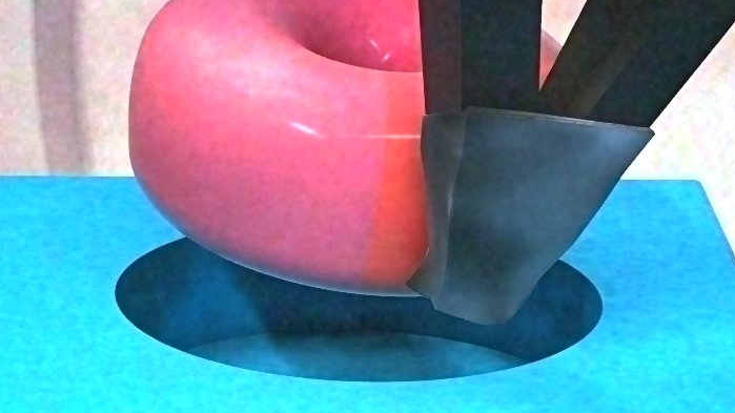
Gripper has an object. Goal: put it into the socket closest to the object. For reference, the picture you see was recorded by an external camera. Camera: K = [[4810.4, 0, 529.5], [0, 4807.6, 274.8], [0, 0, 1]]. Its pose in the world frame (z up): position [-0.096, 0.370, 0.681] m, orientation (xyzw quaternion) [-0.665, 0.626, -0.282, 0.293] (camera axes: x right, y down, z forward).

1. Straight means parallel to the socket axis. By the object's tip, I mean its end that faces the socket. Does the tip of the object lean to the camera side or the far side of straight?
It leans to the far side, by 5°.
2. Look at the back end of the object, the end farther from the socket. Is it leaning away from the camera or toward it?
Toward it
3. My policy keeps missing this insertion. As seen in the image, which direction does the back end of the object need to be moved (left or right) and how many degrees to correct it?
Left, 7 degrees
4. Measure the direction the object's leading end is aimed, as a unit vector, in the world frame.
[-0.31, 0.14, -0.94]
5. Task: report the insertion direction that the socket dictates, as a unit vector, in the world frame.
[-0.39, 0.01, -0.92]
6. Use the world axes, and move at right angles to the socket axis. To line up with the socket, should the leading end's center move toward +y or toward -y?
-y
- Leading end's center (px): (344, 217)
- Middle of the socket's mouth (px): (359, 296)
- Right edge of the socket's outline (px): (602, 303)
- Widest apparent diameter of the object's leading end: 402 px
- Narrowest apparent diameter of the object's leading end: 160 px
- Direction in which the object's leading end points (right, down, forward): [-0.17, 0.90, 0.40]
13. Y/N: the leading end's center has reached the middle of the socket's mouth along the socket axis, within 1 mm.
No
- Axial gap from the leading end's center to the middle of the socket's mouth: 9.7 mm
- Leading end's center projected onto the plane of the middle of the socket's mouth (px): (342, 289)
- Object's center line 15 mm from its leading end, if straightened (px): (348, 105)
